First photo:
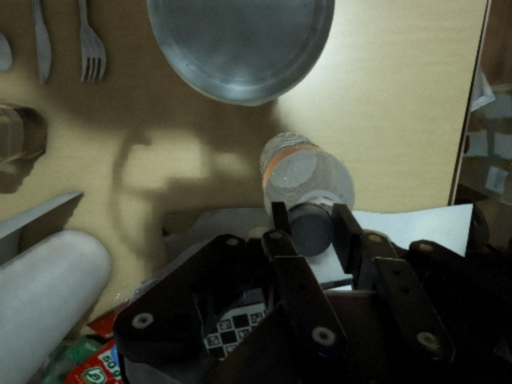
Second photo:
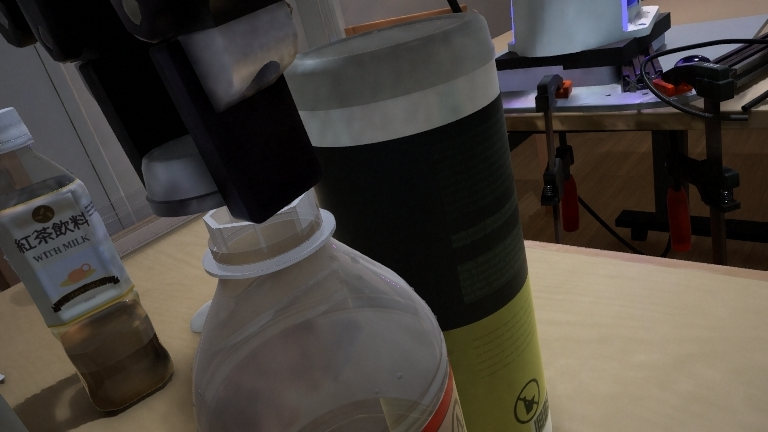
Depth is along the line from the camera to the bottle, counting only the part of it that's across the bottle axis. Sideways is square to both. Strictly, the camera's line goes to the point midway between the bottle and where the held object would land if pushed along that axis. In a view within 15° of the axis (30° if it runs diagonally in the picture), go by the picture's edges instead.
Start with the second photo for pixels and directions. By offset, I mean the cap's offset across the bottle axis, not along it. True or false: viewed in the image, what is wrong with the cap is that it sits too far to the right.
False
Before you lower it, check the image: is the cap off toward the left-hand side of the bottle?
Yes
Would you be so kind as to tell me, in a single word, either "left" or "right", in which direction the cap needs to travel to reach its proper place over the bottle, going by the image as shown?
right
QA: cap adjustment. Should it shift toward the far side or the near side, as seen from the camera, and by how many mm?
Near side, 7 mm
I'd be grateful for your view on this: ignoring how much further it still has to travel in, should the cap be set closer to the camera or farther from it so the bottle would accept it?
closer
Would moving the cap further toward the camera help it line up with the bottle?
Yes
